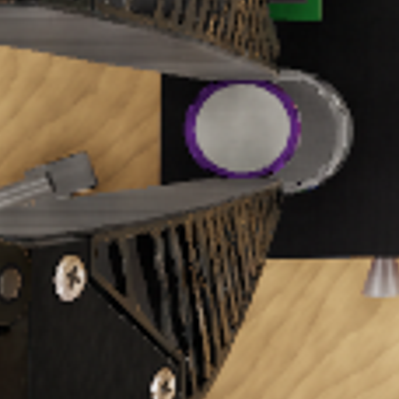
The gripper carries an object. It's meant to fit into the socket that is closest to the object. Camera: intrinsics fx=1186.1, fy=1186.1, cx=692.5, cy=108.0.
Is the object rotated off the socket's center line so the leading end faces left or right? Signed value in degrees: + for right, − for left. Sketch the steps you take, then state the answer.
Leading end at (246, 128)
10 mm back along its center line: (242, 128)
If it were straight, that would be at (228, 129)
The difference has a component of 13.5 px right
At about 6.22 px/mm, that's 13.5 / 6.22 = 2.2 mm
Its back end leans asin(2.2 / 10) = 13° that way, so its leading end points left
Final answer: -13
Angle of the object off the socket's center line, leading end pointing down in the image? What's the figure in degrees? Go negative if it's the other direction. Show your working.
Leading end at (246, 128)
10 mm back along its center line: (242, 128)
If it were straight, that would be at (228, 129)
The difference has a component of 0.8 px up in the image
At about 6.05 px/mm, that's 0.8 / 6.05 = 0.1 mm
Its back end leans asin(0.1 / 10) = 1° that way, so its leading end points down in the image
Final answer: 1
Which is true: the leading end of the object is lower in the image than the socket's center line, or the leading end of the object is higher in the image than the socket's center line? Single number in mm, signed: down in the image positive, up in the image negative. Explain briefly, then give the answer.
Leading end at (246, 128), socket at (282, 131)
Gap along the axis ≈ 11.7 mm
Pushed straight in, it lands at (265, 128)
Its miss has a component of 3.0 px up in the image
Scale that way ≈ 5.45 px/mm
Offset = 3.0 / 5.45 = 0.6 mm
Final answer: -0.6
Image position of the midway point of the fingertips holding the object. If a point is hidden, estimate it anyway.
(251, 128)
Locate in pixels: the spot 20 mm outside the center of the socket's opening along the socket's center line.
(251, 132)
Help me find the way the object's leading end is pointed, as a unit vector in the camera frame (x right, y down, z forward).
[-0.30, 0.03, 0.95]
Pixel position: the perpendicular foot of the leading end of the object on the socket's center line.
(264, 132)
